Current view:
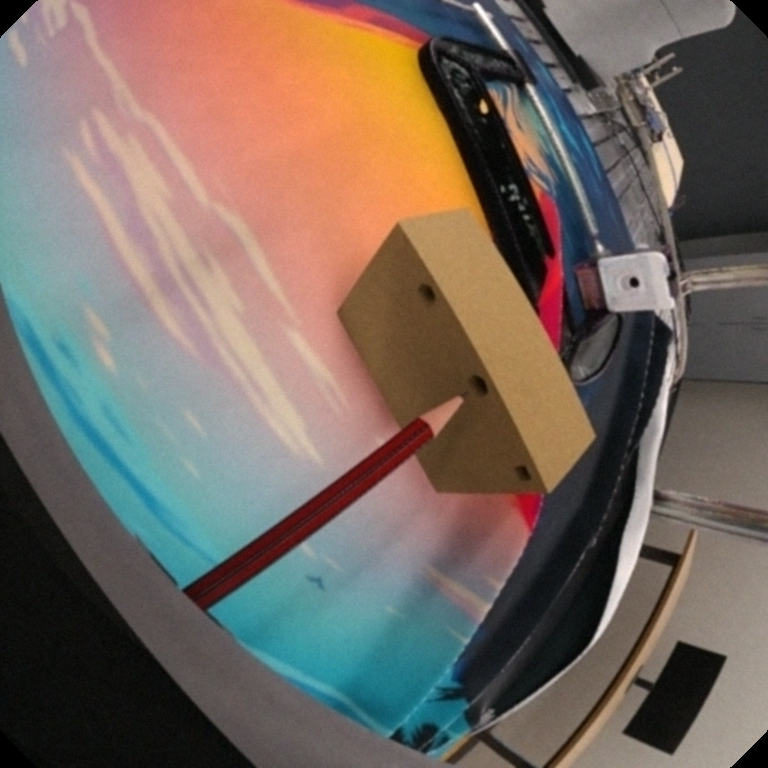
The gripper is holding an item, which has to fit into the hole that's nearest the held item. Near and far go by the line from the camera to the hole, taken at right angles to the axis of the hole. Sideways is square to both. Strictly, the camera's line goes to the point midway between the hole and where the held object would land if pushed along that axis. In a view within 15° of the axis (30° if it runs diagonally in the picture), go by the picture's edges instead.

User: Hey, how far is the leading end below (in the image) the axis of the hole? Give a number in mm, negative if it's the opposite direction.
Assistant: -0.1
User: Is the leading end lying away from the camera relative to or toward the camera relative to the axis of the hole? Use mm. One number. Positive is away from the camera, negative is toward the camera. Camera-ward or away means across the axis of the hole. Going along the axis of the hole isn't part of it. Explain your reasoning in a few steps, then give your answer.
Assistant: Leading end at (469, 391), hole at (477, 386)
Gap along the axis ≈ 5.7 mm
Pushed straight in, it lands at (481, 383)
Its miss has a component of 4.9 px toward the camera
Scale that way ≈ 2.17 px/mm
Offset = 4.9 / 2.17 = 2.3 mm
Final answer: -2.3
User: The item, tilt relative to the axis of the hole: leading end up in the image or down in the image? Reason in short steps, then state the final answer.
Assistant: Leading end at (469, 391)
50 mm back along its center line: (329, 504)
If it were straight, that would be at (318, 487)
The difference has a component of 19.7 px down in the image
At about 4.43 px/mm, that's 19.7 / 4.43 = 4.4 mm
Its tail end leans asin(4.4 / 50) = 5° that way, so its leading end points up in the image
Final answer: up
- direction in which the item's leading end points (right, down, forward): [0.73, -0.50, 0.46]
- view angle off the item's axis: 52 deg
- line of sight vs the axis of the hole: 50 deg
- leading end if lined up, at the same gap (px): (465, 394)
